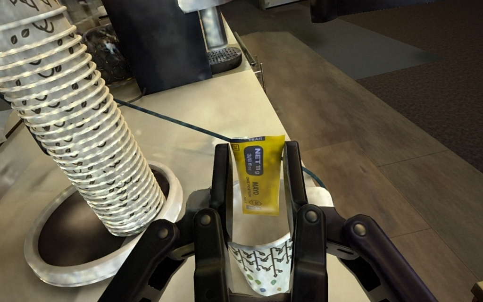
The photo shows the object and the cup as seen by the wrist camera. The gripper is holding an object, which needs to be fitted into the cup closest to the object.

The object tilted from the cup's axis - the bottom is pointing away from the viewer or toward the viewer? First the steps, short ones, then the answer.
If it were straight, the object would be seen about 41° from end-on
It's seen about 24° from end-on
Its top leans 41 - 24 = 17° toward the viewer, so its bottom points away from the viewer
Answer: Away

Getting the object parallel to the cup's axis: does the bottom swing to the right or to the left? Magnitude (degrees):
Right, 4°

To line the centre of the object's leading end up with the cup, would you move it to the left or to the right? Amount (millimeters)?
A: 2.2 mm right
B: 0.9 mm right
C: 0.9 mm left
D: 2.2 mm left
D

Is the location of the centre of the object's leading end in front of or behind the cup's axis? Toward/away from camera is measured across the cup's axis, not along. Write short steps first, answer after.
Bottom at (260, 214), cup at (256, 206)
Gap along the axis ≈ 18.2 mm
Pushed straight in, it lands at (263, 228)
Its miss has a component of 22.9 px toward the viewer
Scale that way ≈ 0.88 px/mm
Offset = 22.9 / 0.88 = 26.0 mm
Answer: In front
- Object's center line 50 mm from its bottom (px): (259, 183)
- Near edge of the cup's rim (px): (264, 244)
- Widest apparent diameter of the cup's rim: 89 px
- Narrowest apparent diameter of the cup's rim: 67 px
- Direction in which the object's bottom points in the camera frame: [0.08, 0.60, 0.80]
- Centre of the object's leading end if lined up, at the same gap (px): (253, 193)
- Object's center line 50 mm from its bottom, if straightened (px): (250, 168)
